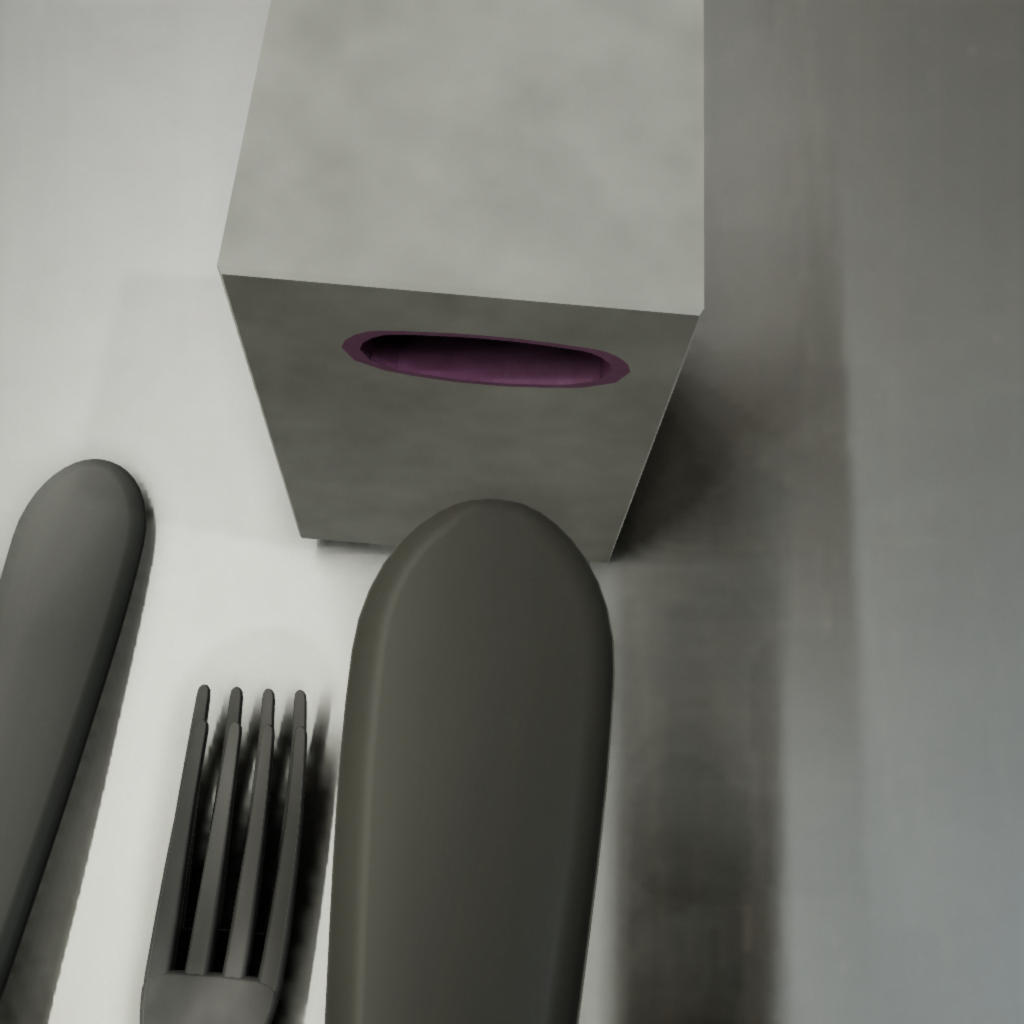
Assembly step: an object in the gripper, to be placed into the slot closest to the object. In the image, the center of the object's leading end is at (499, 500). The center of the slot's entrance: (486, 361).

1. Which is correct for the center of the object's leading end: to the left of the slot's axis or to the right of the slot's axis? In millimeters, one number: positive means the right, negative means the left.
2.1
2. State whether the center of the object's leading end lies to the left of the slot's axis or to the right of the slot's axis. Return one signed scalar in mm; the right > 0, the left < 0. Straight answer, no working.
2.1
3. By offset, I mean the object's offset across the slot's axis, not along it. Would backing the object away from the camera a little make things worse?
No
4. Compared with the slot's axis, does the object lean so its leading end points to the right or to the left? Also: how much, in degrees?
1 degree right
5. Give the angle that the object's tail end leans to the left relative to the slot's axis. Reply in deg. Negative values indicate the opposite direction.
1
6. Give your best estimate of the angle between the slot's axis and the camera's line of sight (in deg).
59
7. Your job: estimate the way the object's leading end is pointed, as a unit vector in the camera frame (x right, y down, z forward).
[0.09, -0.92, 0.39]
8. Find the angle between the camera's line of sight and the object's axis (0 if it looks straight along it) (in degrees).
66
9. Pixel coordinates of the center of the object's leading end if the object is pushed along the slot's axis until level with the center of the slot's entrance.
(511, 347)
